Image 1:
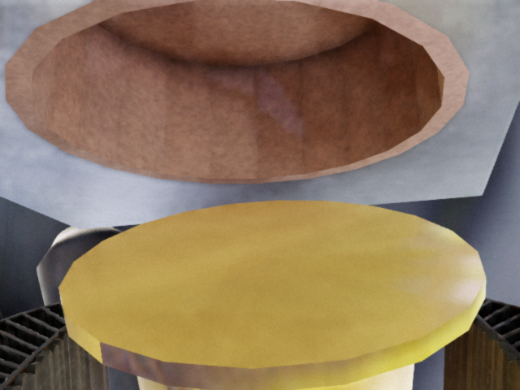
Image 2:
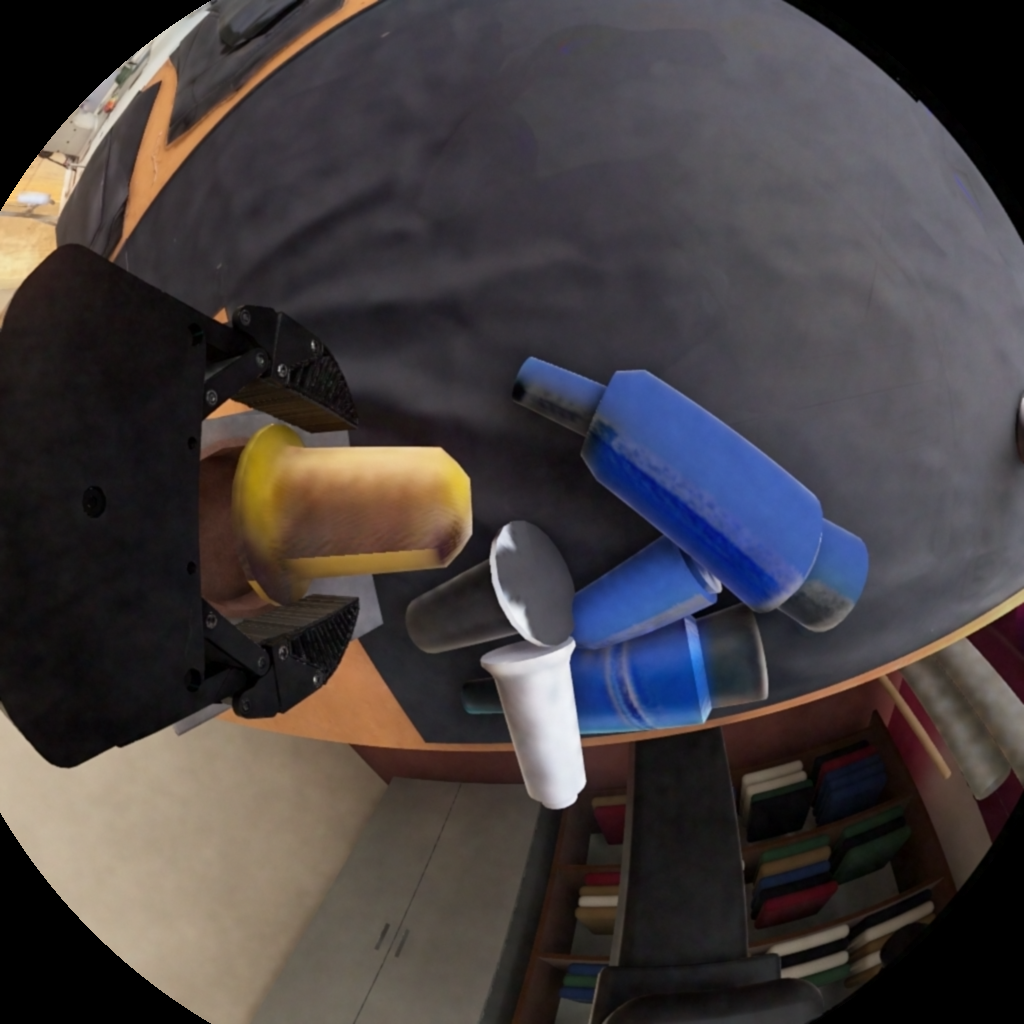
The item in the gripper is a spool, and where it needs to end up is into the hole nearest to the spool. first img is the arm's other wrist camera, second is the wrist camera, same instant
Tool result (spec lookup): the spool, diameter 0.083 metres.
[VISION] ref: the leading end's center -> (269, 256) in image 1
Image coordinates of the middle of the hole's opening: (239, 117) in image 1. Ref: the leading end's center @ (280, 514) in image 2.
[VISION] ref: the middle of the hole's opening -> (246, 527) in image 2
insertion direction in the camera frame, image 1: [-0.02, -0.96, 0.29]

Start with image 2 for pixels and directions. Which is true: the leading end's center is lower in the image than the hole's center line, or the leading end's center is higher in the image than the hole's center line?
higher
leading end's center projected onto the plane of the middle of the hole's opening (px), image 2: (254, 516)
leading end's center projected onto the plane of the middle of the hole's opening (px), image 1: (266, 125)
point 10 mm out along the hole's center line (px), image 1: (239, 161)
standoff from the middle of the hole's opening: 30 mm

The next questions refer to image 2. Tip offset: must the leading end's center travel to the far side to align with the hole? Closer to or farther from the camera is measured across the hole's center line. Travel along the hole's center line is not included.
no

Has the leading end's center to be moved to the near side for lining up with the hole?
yes

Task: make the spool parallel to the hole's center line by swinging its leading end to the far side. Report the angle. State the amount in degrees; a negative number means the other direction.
32.3

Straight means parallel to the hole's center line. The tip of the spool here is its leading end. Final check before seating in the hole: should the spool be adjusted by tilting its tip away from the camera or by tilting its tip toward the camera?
It should be adjusted by tilting its tip 32.3° away from the camera.
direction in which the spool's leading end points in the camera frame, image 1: [-0.06, -0.96, -0.27]
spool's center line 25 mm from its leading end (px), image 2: (327, 512)
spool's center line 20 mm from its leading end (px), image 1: (274, 343)
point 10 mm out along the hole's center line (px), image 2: (254, 527)
